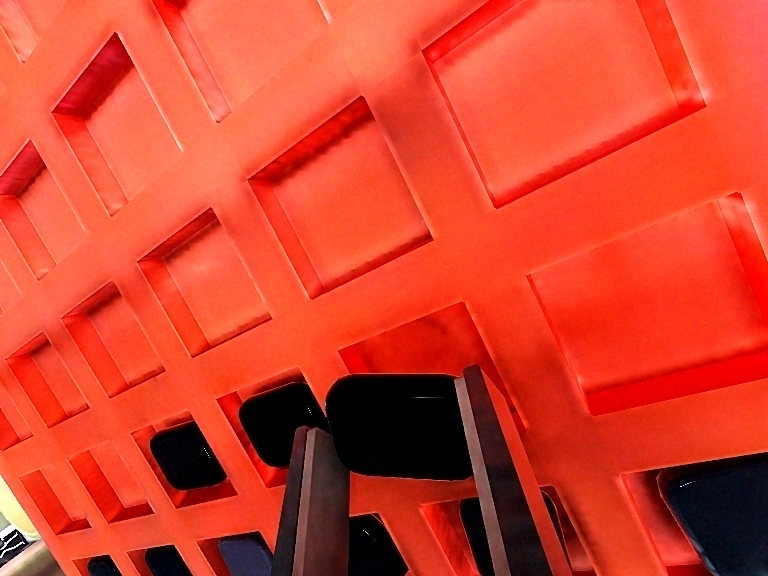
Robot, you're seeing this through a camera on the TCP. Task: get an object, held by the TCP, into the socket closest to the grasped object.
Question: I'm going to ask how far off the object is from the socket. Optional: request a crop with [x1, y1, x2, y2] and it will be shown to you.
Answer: [210, 180, 590, 560]
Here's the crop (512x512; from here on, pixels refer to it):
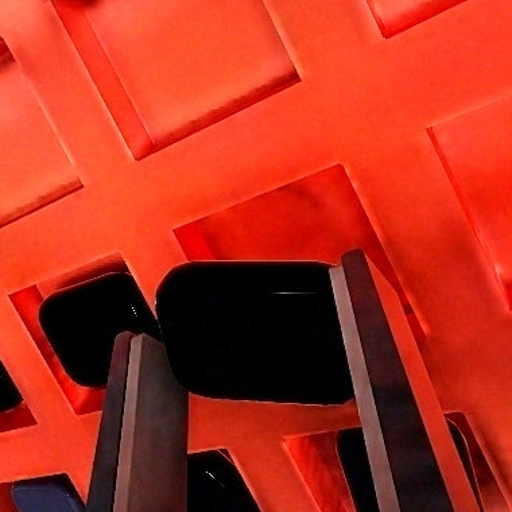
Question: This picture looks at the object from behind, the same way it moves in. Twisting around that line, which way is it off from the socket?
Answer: Clockwise.
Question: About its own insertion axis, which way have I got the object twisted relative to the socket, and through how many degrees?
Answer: Clockwise, through 24 degrees.
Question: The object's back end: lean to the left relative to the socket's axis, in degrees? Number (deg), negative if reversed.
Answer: -12
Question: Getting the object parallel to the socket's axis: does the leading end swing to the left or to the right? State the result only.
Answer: right
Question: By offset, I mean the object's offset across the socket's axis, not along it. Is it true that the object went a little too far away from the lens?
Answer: No
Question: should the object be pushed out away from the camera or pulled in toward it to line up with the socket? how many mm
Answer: pushed out away from the camera, 2 mm
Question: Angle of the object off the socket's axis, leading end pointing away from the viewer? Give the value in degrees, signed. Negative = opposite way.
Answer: -7
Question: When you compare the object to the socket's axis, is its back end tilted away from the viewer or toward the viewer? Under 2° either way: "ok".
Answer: away
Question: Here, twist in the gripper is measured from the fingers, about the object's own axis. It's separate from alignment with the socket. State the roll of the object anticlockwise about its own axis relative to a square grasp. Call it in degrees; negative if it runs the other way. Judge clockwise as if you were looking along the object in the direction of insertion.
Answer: -24
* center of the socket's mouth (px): (291, 280)
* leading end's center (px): (263, 316)
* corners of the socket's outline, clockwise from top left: (171, 229), (341, 161), (428, 338), (249, 378)
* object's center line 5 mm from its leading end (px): (260, 334)
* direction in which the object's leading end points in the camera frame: [0.16, -0.44, 0.88]
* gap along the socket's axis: 21 mm
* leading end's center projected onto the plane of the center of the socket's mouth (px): (285, 270)
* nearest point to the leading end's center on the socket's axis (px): (270, 328)
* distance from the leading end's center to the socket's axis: 3 mm
